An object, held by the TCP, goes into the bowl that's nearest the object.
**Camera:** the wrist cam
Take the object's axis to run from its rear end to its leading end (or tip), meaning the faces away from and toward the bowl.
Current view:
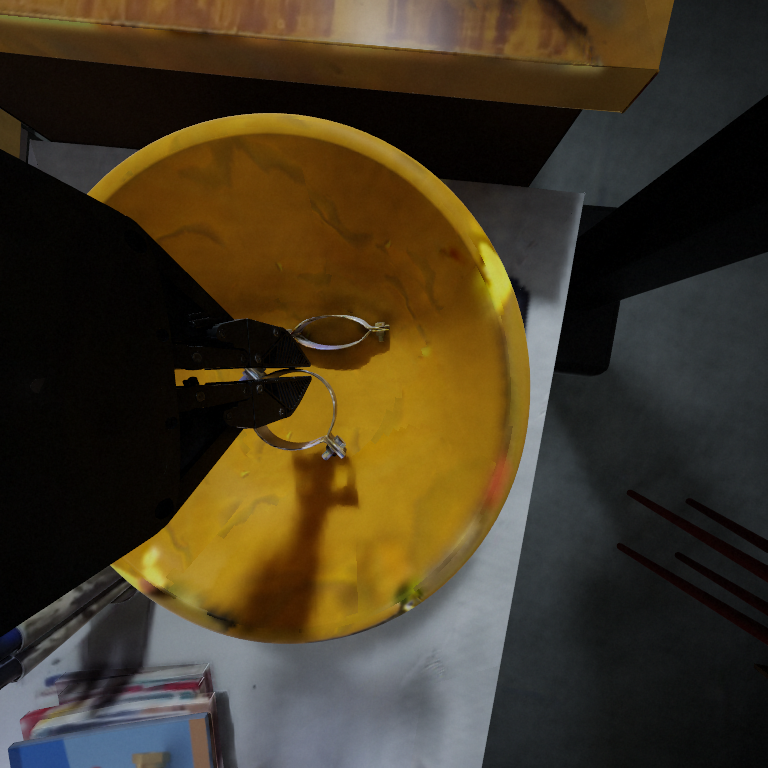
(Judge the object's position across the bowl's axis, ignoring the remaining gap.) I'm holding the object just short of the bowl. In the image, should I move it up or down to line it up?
up

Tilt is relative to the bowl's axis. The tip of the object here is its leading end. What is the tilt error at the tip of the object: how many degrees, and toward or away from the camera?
10° away from the camera

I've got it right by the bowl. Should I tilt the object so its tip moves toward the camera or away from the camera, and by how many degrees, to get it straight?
Tip toward the camera, 10°

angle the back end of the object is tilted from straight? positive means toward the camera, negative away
+10°

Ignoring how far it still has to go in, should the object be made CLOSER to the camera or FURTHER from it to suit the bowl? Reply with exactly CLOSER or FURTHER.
FURTHER

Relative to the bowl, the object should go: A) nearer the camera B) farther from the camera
B

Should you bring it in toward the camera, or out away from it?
Out away from it
